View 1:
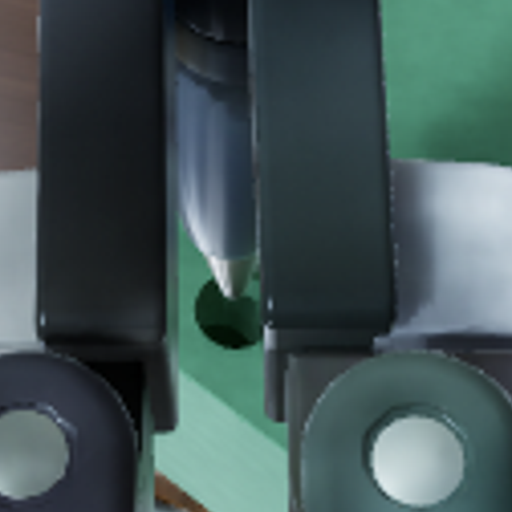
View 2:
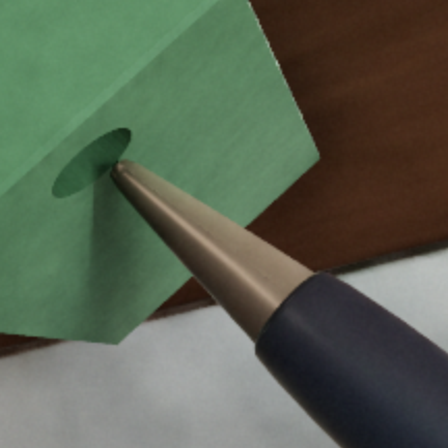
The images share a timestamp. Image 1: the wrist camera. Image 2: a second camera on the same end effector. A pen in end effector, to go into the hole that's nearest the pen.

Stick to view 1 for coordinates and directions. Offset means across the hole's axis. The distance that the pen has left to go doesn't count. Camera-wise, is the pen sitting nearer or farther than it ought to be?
farther
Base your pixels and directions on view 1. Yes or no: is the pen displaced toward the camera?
No
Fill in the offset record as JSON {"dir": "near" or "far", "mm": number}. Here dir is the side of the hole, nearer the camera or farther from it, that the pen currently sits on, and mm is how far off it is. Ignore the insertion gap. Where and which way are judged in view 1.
{"dir": "far", "mm": 1.5}
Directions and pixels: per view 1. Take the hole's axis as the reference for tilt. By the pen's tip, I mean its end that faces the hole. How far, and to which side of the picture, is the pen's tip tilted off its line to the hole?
6° to the right
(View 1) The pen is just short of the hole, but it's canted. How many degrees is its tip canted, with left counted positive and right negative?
-6°
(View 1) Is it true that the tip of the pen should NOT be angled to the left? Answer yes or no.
no
